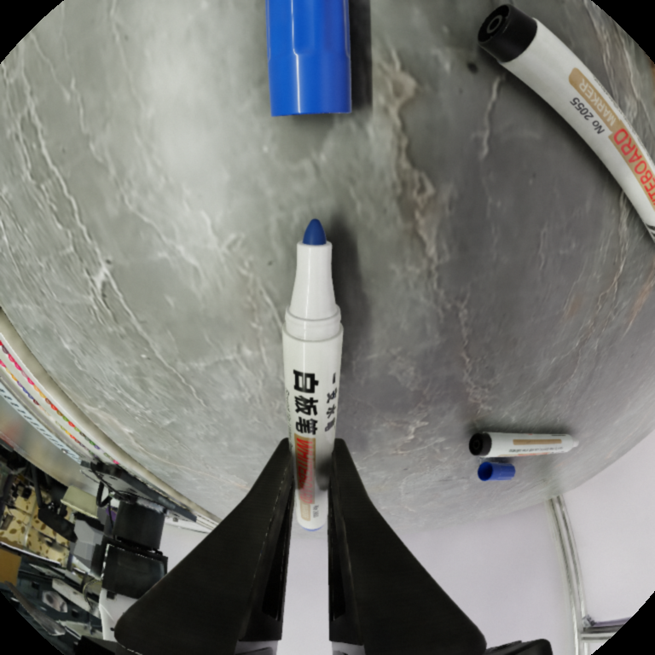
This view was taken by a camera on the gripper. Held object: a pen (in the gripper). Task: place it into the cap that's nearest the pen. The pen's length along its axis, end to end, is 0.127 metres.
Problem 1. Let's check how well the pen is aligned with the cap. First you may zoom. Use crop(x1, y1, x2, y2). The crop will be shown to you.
crop(170, 40, 500, 370)
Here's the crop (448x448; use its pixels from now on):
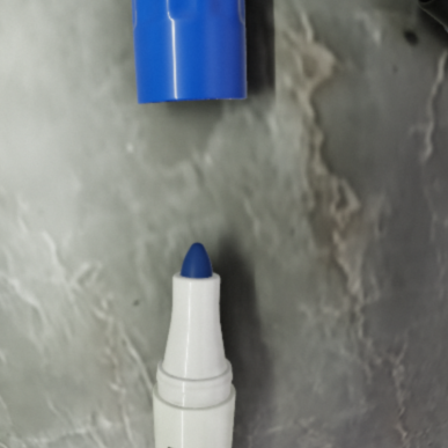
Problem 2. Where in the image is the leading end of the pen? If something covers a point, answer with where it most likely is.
(197, 242)
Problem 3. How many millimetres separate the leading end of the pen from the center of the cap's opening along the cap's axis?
20.3 mm
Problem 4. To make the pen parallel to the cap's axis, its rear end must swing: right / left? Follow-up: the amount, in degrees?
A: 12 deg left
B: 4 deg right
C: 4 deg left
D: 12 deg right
B
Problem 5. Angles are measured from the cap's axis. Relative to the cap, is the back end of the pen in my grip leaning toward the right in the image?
No
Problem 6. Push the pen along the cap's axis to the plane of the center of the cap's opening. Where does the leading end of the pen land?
(190, 99)
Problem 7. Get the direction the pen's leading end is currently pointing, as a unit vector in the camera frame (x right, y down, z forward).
[0.04, -0.87, -0.48]
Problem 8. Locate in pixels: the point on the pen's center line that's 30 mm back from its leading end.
(193, 420)
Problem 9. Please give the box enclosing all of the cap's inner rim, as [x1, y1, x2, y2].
[145, 98, 239, 103]
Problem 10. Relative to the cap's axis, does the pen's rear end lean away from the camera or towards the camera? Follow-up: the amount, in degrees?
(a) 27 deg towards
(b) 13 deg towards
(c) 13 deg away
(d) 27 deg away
b
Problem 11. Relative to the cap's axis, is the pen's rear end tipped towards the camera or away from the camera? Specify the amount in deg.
towards, 13 deg
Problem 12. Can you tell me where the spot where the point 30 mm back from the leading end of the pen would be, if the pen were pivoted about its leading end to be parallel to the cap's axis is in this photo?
(205, 397)
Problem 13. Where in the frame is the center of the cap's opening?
(192, 99)
